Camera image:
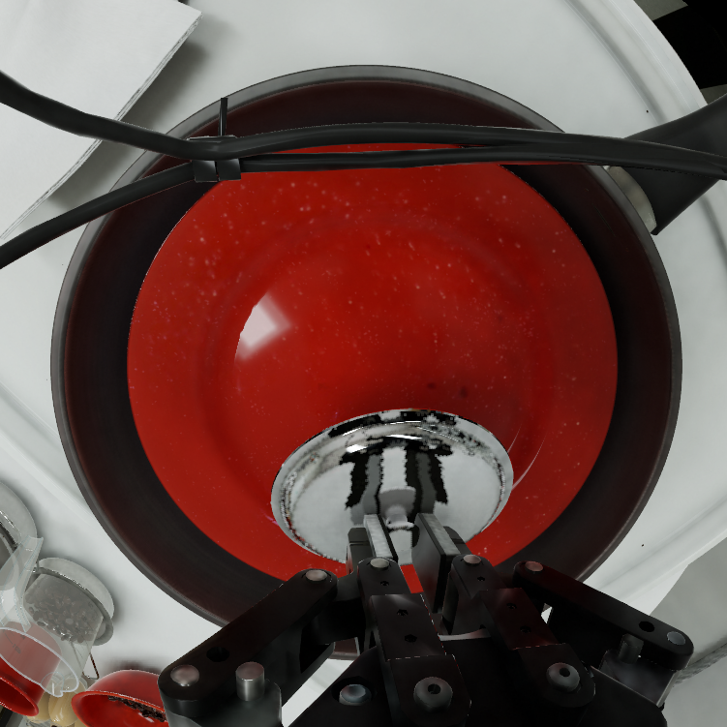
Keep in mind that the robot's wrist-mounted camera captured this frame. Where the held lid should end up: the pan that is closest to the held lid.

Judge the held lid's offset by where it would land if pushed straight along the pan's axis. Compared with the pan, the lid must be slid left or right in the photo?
Left
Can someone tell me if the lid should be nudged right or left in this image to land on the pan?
It should be nudged left.
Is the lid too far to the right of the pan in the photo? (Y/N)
Y
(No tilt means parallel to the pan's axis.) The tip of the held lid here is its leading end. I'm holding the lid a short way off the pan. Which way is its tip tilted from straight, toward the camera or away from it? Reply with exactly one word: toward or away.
toward
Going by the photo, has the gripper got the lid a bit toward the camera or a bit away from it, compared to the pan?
A bit away from the camera, 11.6 mm.
